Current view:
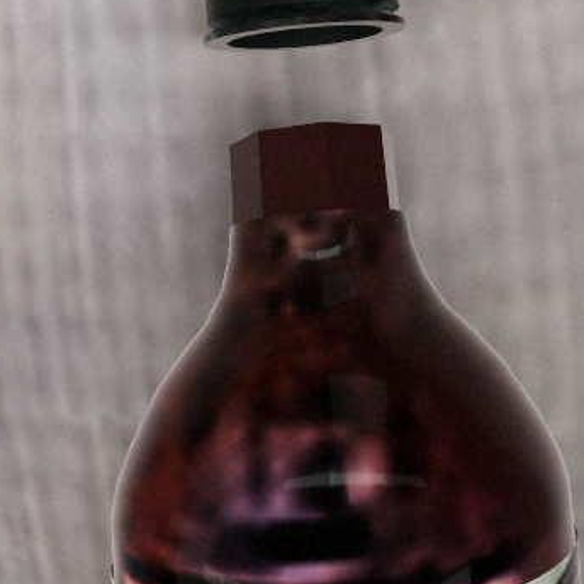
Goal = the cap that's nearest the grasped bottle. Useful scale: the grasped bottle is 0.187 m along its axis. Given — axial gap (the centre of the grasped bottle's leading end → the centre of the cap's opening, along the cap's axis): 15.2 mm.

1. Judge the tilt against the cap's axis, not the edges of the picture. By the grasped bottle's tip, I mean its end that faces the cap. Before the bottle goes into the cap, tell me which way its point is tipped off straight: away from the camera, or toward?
Away
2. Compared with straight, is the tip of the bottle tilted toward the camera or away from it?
The tip is tilted 14° away from the camera.
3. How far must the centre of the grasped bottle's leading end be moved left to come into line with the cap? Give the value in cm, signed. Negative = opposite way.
0.0
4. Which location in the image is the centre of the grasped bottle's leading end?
[311, 141]
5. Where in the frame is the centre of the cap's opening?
[305, 38]
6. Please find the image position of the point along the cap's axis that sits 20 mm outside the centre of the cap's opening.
[317, 174]
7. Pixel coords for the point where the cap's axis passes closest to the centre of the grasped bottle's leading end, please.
[314, 141]
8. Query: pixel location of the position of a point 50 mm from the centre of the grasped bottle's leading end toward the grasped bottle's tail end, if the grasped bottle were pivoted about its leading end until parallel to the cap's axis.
[339, 459]
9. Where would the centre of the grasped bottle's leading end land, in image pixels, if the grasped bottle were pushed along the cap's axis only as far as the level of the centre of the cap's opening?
[302, 39]
